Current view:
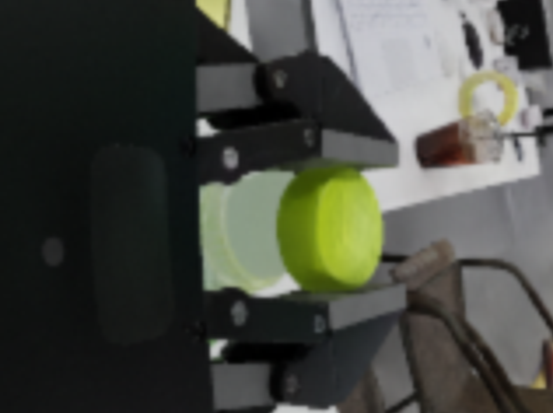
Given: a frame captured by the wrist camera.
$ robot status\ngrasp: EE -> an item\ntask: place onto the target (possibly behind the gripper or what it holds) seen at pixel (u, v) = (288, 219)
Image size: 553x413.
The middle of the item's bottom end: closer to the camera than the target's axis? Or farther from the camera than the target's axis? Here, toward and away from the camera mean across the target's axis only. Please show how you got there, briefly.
Leading end at [316, 230], target at [288, 219]
Gap along the axis ≈ 4.3 mm
Pushed straight on, it lands at [302, 234]
Its miss has a component of 9.7 px farther from the camera
Scale that way ≈ 2.13 px/mm
Offset = 9.7 / 2.13 = 4.6 mm
=> farther
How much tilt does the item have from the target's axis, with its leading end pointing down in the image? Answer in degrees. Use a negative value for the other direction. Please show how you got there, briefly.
Leading end at [316, 230]
10 mm back along its center line: [347, 227]
If it were straight, that would be at [349, 222]
The difference has a component of 4.9 px down in the image
At about 4.15 px/mm, that's 4.9 / 4.15 = 1.2 mm
Its back end leans asin(1.2 / 10) = 7° that way, so its leading end points up in the image
=> -7
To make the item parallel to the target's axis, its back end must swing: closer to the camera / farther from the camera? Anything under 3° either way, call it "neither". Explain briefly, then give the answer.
Leading end at [316, 230]
10 mm back along its center line: [347, 227]
If it were straight, that would be at [349, 222]
The difference has a component of 2.5 px closer to the camera
At about 1.92 px/mm, that's 2.5 / 1.92 = 1.3 mm
Its back end leans asin(1.3 / 10) = 7° that way, so its leading end points farther from the camera
=> farther
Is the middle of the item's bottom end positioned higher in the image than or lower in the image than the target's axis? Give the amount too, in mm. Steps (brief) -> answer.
Leading end at [316, 230], target at [288, 219]
Gap along the axis ≈ 4.3 mm
Pushed straight on, it lands at [302, 234]
Its miss has a component of 18.2 px down in the image
Scale that way ≈ 4.06 px/mm
Offset = 18.2 / 4.06 = 4.5 mm
=> 4.5 mm lower
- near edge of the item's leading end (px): [276, 241]
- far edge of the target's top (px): [314, 212]
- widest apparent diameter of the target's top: 107 px
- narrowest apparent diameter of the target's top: 56 px
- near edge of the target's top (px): [259, 226]
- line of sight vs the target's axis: 57°
